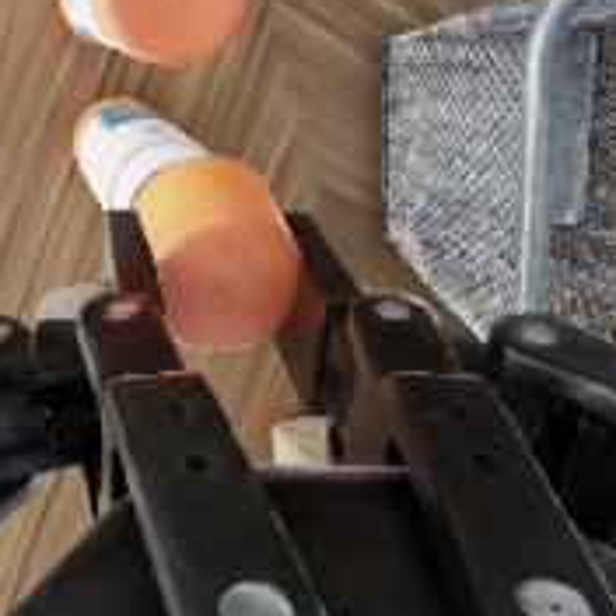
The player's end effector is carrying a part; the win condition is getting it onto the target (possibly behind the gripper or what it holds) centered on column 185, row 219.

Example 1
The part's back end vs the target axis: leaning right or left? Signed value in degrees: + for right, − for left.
-3
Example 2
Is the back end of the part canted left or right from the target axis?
Left
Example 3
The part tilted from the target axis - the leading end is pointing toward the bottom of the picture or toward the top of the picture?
Up
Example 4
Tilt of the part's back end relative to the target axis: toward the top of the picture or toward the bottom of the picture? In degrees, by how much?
Down, 14°
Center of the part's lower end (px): (202, 221)
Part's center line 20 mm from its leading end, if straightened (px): (229, 248)
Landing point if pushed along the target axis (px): (196, 214)
